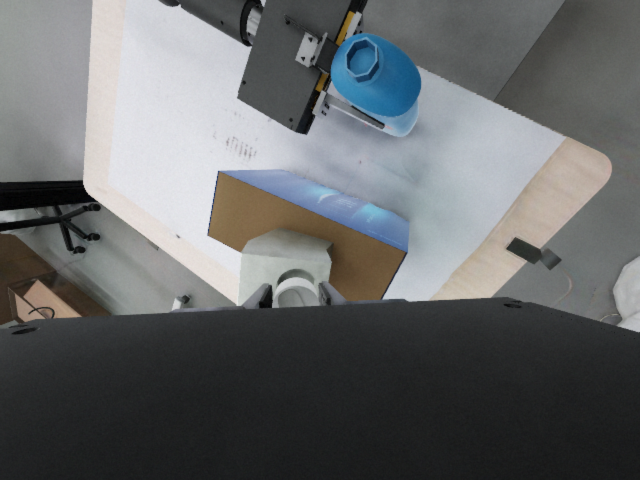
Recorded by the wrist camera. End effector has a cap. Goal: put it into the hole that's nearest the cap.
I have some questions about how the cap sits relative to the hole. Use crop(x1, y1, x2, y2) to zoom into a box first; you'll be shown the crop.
crop(250, 220, 360, 330)
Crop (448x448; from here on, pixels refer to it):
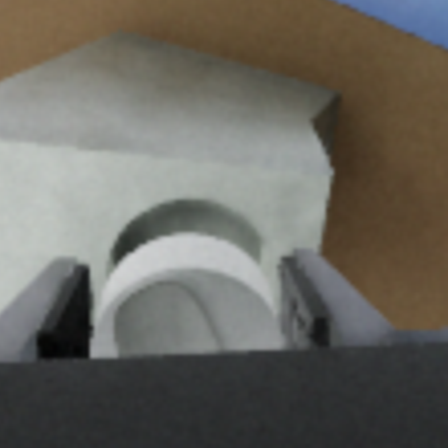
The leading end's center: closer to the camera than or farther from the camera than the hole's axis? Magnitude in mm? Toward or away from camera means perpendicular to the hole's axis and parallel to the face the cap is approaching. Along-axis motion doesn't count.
7.2 mm closer
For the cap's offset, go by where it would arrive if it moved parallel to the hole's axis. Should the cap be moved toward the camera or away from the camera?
away from the camera
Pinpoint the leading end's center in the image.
(187, 314)
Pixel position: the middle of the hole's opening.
(188, 274)
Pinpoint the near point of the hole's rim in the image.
(185, 198)
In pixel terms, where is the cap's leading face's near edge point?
(183, 233)
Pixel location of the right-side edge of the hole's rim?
(270, 269)
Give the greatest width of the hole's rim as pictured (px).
164
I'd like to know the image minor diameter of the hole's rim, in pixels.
147
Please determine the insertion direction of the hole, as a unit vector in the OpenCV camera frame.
[-0.12, -0.27, 0.96]
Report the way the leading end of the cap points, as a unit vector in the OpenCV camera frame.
[-0.10, -0.23, 0.97]
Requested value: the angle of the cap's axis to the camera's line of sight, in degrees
27
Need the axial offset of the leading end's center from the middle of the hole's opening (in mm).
30.1
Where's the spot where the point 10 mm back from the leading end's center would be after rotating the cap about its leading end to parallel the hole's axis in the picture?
(188, 344)
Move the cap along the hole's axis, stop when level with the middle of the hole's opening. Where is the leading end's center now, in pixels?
(184, 243)
